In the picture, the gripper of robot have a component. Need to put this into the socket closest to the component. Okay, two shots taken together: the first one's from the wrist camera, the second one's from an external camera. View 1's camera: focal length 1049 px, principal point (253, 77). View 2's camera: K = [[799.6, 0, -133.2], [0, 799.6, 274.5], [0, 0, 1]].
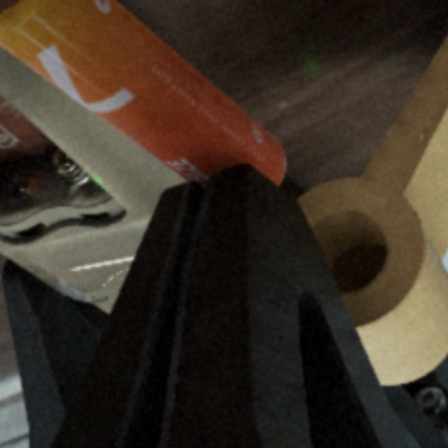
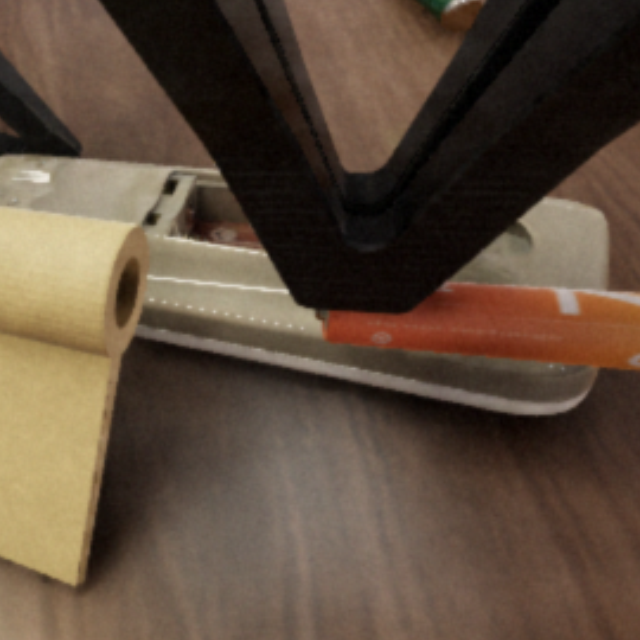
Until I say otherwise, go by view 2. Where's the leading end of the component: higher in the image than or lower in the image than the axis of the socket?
Higher
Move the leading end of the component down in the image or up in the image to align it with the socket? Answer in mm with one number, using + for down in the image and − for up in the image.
2.8
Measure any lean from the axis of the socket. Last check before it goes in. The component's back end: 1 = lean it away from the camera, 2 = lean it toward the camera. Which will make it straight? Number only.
2
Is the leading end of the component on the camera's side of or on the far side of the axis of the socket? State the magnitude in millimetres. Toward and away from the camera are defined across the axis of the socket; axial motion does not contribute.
Far side, 2.4 mm
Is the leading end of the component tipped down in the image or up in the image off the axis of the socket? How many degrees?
Down, 6°
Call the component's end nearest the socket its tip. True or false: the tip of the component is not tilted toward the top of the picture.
True
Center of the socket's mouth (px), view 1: (344, 250)
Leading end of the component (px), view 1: (256, 177)
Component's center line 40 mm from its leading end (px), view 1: (36, 4)
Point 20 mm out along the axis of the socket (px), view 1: (302, 193)
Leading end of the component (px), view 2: (316, 307)
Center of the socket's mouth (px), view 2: (127, 292)
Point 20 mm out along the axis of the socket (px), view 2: (257, 316)
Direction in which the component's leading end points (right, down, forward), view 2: [-0.91, -0.07, 0.40]
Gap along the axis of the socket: 27.4 mm
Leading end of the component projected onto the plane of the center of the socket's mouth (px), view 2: (134, 276)
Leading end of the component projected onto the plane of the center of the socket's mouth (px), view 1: (319, 258)
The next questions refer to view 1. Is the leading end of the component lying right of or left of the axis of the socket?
Left
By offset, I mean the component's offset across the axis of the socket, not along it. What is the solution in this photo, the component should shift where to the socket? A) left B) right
B
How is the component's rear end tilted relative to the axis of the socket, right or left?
Left
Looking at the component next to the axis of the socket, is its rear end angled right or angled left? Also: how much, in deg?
Left, 12°
